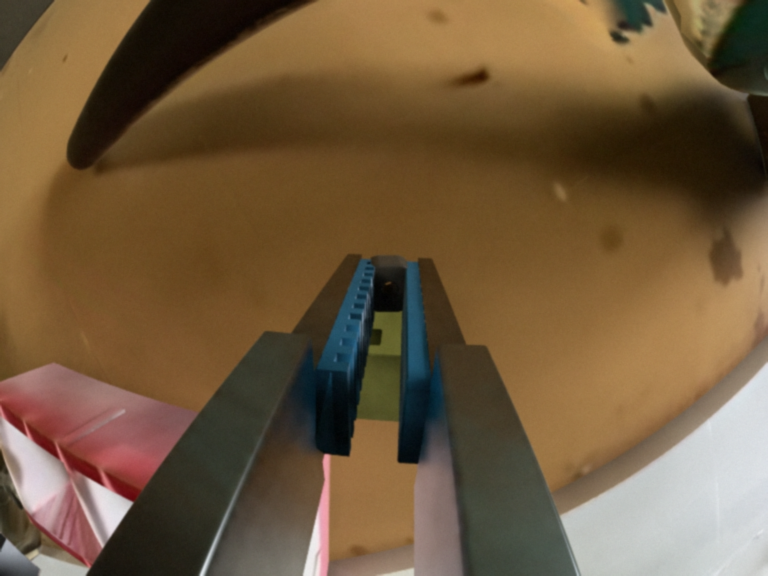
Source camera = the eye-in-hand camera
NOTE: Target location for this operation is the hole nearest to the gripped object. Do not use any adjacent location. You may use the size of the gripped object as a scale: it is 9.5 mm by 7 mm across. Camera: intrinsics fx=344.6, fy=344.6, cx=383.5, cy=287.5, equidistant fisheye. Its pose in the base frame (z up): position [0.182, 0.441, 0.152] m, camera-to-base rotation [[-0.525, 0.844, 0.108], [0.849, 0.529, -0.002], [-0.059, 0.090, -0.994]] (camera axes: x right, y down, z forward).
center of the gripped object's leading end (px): (386, 305)
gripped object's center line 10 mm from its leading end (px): (388, 269)
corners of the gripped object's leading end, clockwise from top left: (368, 299), (403, 299), (406, 312), (369, 312)
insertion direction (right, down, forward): [-0.03, 0.88, 0.47]
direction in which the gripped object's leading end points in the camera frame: [-0.04, 0.90, 0.44]
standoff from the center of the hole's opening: 14.0 mm
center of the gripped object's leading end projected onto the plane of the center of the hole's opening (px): (385, 349)

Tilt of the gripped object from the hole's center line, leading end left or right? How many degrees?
1 degree left

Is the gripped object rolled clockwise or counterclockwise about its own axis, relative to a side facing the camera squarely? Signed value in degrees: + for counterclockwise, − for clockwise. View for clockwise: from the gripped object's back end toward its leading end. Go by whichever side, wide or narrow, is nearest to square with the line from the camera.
6

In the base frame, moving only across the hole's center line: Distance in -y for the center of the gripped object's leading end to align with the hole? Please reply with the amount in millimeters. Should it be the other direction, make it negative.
7.0

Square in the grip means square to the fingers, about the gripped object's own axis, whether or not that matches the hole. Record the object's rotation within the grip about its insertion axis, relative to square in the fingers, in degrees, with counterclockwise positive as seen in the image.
+8°

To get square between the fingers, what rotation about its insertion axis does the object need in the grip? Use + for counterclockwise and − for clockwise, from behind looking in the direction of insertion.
-8°

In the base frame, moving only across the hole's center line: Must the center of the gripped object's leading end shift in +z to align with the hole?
no

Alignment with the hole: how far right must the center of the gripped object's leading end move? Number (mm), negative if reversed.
-6.2

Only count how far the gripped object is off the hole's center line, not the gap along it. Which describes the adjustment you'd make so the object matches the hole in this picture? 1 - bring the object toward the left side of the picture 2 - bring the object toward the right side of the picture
1

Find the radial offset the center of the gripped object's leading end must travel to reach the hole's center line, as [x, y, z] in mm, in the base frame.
[1.3, -7.0, -5.1]

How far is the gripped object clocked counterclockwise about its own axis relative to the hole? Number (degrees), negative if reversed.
8

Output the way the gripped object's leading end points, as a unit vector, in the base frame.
[0.82, 0.44, -0.35]

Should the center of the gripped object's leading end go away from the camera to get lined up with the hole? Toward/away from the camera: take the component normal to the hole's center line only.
yes

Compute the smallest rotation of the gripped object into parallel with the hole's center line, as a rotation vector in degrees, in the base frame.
[-1, 2, 0]
